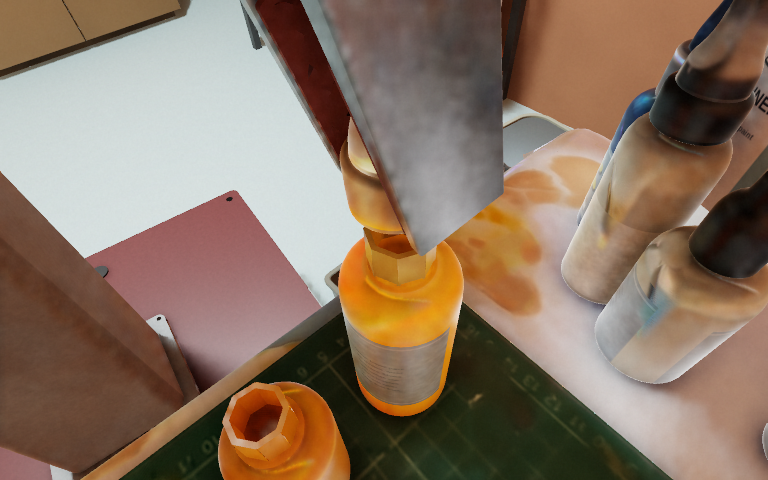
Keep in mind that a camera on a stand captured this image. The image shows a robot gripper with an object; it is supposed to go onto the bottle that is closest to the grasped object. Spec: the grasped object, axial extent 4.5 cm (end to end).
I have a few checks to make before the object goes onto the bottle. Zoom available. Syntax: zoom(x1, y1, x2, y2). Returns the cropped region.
zoom(330, 150, 490, 310)
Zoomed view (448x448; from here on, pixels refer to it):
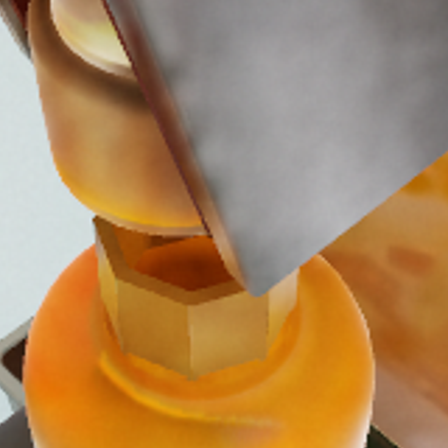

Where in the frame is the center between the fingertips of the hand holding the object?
[231, 74]

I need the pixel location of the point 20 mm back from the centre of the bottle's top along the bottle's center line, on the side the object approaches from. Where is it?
[193, 41]

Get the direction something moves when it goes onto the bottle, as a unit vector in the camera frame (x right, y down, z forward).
[0.04, 0.64, 0.77]

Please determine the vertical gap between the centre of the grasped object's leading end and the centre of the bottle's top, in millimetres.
7.3 mm

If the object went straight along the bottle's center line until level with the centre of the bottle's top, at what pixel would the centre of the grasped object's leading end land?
[188, 189]

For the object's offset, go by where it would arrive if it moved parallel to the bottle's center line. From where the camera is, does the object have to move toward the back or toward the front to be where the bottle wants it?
front

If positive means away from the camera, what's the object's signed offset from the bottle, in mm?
+3.9 mm

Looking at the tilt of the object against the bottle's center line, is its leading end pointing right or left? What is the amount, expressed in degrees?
right, 3°

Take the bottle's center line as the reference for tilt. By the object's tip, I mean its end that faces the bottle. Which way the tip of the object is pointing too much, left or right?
It points too much to the right.

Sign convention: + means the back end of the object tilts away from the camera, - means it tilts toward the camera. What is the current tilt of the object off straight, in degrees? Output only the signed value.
-3

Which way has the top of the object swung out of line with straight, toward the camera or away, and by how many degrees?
Toward the camera, 3°
